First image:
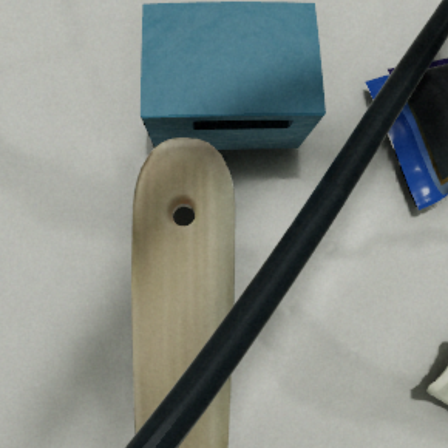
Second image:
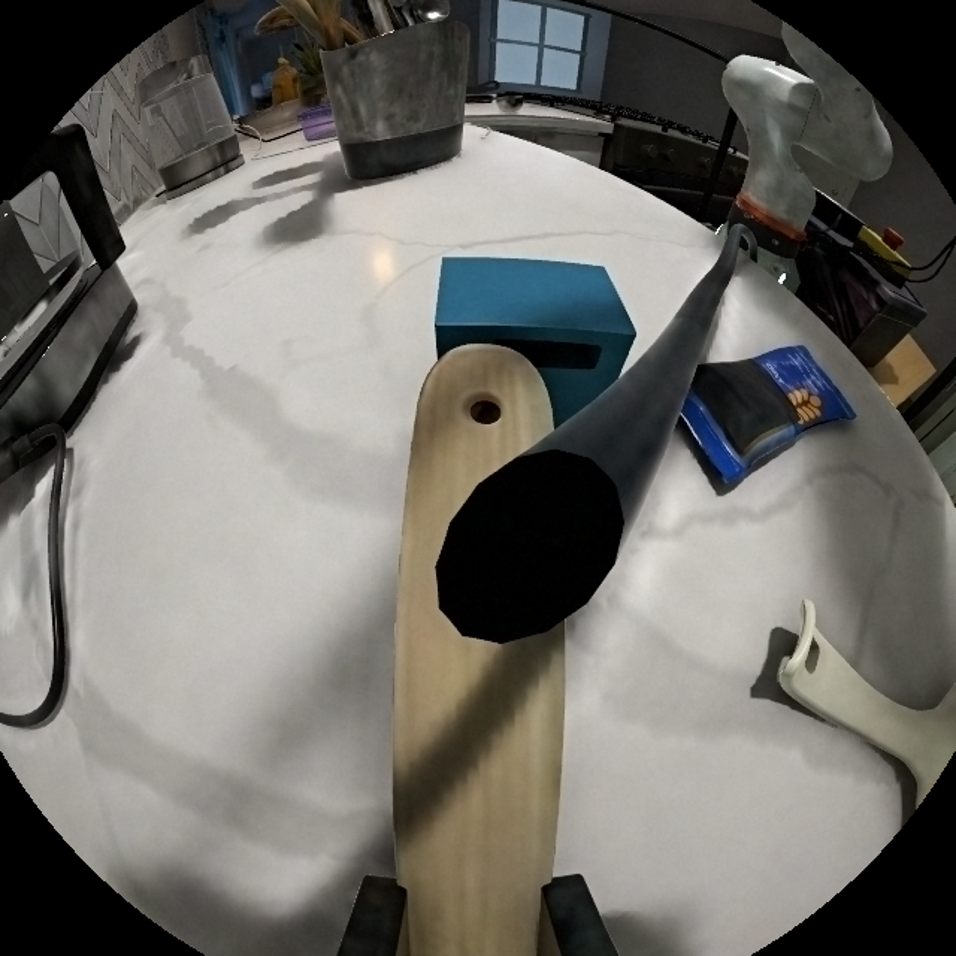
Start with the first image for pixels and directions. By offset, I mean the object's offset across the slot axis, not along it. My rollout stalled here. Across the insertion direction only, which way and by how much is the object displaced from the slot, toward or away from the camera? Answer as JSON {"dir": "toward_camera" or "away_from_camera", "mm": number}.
{"dir": "toward_camera", "mm": 4.7}
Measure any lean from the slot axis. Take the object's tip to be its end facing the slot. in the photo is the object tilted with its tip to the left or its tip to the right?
right
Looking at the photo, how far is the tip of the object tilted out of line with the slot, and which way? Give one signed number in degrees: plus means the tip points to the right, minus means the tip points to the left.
3°
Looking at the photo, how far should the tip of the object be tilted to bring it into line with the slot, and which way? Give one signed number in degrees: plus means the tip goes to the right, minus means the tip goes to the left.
-3°
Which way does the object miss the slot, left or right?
left
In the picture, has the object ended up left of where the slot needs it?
Yes
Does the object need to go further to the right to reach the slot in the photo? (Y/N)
Y
